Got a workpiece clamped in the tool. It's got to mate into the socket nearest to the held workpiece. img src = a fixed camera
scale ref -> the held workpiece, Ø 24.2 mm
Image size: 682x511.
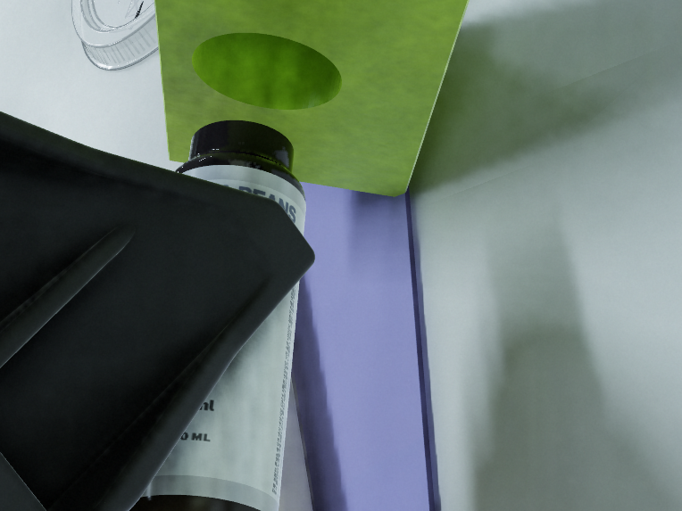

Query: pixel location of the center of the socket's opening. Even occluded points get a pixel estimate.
(266, 73)
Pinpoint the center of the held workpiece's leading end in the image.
(242, 148)
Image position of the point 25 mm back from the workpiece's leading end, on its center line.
(226, 275)
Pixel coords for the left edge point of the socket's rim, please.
(191, 58)
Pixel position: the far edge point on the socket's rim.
(260, 106)
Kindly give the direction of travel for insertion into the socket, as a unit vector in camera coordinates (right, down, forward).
[0.13, -0.90, 0.42]
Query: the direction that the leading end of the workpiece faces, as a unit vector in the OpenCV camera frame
[0.05, -0.85, 0.53]
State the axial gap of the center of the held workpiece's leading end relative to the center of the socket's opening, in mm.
16.6
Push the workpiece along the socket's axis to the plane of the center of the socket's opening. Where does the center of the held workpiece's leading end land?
(258, 67)
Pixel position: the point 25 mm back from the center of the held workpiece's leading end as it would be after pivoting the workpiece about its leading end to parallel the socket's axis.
(217, 280)
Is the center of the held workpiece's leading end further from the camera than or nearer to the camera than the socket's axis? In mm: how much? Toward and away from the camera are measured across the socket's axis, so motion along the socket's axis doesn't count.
1.4 mm nearer
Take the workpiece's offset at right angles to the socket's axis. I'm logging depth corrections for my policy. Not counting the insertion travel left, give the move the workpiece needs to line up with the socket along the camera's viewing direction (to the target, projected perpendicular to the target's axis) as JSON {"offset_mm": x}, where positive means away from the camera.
{"offset_mm": 1.4}
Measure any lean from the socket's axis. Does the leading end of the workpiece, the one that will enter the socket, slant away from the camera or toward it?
away
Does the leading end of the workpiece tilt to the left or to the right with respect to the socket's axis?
Left
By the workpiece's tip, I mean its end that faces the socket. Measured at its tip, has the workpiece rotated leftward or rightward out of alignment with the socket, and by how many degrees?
Leftward, 3°
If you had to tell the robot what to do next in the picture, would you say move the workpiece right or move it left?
I'd say move it right.
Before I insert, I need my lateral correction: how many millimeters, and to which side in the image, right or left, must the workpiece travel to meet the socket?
1.8 mm, right
